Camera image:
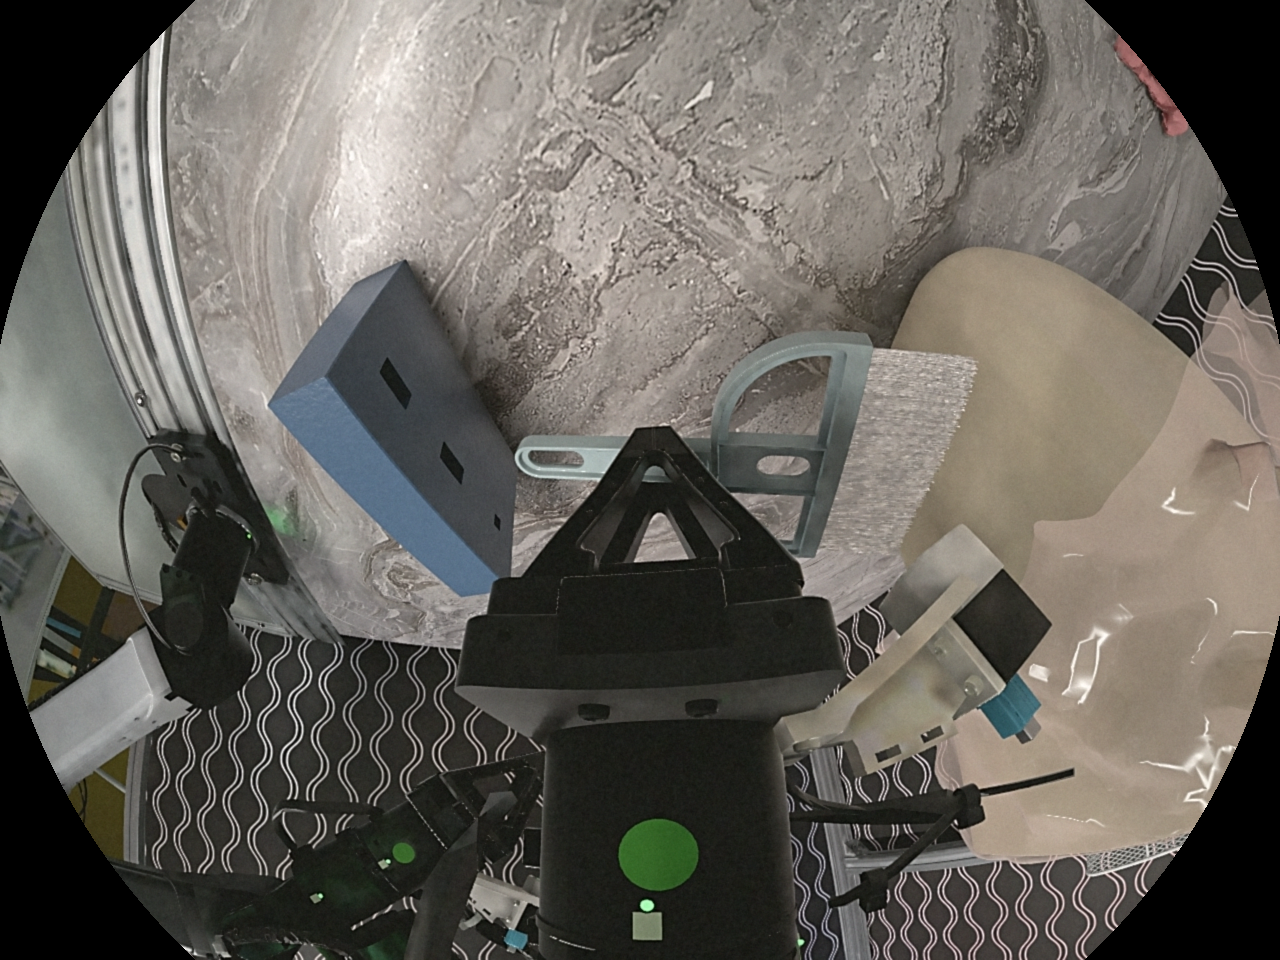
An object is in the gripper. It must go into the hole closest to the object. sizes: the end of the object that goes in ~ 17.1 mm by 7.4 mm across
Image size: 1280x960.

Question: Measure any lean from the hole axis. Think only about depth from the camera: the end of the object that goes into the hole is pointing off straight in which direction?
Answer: Away from the camera

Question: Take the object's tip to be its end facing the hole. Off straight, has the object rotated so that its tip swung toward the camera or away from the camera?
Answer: Away from the camera

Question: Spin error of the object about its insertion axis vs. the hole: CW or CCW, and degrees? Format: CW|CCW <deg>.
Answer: CW 5

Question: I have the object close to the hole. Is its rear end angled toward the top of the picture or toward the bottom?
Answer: Bottom

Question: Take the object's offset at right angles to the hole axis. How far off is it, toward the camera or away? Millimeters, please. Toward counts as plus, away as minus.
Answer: +4.0 mm

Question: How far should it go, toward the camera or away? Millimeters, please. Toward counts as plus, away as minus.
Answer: -4.0 mm

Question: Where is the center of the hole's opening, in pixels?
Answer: x=452, y=463

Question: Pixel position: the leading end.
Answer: x=518, y=456

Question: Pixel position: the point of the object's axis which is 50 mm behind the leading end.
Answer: x=641, y=460

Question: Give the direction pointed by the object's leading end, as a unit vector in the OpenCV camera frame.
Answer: [-0.98, -0.04, 0.21]

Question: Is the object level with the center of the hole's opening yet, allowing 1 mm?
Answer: no

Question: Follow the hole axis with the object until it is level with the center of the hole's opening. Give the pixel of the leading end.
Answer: x=450, y=473

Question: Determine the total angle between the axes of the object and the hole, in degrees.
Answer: 17°
